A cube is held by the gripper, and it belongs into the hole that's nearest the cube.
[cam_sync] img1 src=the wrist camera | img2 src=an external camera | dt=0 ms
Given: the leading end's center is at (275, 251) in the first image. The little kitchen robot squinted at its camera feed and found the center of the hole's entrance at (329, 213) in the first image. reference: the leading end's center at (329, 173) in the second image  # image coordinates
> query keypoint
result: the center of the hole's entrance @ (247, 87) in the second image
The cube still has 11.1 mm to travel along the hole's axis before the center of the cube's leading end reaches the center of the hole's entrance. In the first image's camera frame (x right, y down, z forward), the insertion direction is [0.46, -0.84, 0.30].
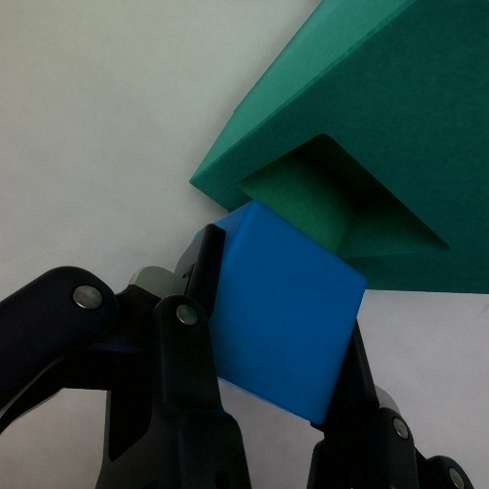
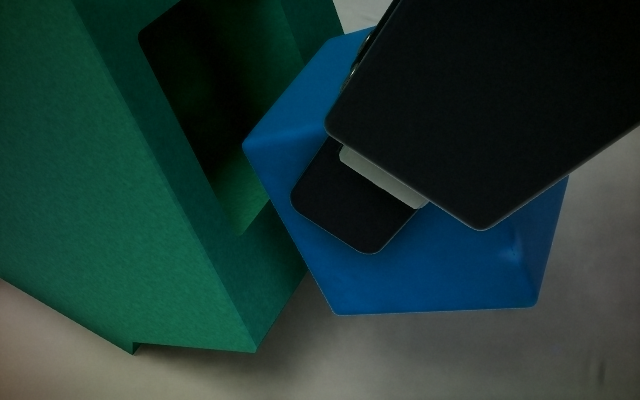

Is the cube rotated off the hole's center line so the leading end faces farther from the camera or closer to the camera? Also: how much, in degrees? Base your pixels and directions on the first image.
Farther, 3 degrees
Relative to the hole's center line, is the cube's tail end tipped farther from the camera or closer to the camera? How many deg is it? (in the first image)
Closer, 3 degrees
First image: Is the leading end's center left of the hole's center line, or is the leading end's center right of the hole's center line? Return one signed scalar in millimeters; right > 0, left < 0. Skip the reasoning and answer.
-10.7
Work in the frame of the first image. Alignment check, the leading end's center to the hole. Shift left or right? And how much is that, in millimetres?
Right, 10.7 mm
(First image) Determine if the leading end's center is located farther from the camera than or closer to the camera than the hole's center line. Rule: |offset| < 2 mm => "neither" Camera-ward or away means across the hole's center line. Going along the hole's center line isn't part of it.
Farther
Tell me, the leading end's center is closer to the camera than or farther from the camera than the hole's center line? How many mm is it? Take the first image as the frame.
Farther, 24.6 mm
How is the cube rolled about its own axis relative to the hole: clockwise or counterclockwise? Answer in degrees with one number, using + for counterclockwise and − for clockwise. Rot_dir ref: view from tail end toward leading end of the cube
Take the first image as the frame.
1
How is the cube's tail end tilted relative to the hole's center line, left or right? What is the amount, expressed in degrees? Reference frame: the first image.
Right, 4 degrees
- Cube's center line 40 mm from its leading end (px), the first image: (231, 352)
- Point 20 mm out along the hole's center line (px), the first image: (303, 266)
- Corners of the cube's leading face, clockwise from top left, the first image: (197, 229), (256, 195), (370, 278), (287, 286)
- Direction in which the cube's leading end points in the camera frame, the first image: [0.40, -0.84, 0.37]
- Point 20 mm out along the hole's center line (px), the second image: (319, 76)
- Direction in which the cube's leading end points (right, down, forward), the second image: [-0.83, 0.12, 0.55]
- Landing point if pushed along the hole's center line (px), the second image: (291, 176)
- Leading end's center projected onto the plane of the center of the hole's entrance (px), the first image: (287, 227)
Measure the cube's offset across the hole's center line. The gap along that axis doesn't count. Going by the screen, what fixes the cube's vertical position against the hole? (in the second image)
Bring it higher
